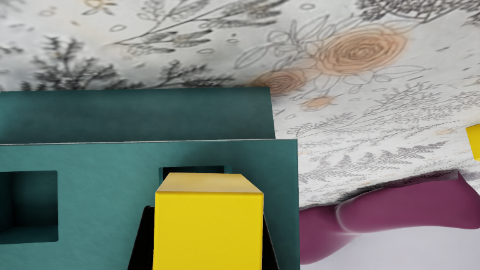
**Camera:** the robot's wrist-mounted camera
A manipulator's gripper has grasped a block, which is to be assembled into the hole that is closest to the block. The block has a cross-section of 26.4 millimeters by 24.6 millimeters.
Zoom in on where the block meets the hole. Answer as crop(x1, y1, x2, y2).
crop(100, 100, 270, 270)
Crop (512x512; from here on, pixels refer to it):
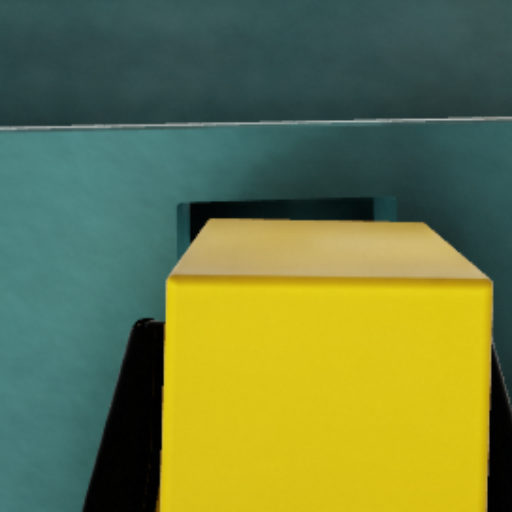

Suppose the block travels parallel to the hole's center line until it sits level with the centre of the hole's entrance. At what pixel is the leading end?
[312, 312]

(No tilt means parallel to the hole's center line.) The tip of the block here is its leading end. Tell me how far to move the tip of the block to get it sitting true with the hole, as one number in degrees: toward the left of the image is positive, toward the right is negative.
2°

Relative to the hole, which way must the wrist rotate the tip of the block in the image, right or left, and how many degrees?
Left, 2 degrees

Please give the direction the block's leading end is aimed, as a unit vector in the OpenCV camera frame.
[-0.11, 0.00, 0.99]

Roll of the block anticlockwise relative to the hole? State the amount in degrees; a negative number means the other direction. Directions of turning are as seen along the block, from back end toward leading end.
-3

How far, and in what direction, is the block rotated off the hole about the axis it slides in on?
3 degrees clockwise

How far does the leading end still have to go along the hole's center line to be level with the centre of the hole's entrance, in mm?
Unclear from nearly end-on: about 0 to 9 mm. A look from the side would settle it.

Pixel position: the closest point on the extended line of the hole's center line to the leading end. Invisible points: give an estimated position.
[291, 310]

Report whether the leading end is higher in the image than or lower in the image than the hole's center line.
Lower

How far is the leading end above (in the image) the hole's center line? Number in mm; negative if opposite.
-1.4

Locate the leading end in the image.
[315, 321]

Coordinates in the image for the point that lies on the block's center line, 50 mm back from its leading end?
[328, 430]

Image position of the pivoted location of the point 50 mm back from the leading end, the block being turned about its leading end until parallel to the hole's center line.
[346, 426]

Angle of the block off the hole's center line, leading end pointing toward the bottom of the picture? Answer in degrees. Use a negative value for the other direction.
0

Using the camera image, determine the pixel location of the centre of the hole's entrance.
[289, 302]

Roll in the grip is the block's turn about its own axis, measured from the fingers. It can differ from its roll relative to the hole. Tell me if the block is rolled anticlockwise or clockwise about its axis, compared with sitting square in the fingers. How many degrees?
Clockwise, 1 degree
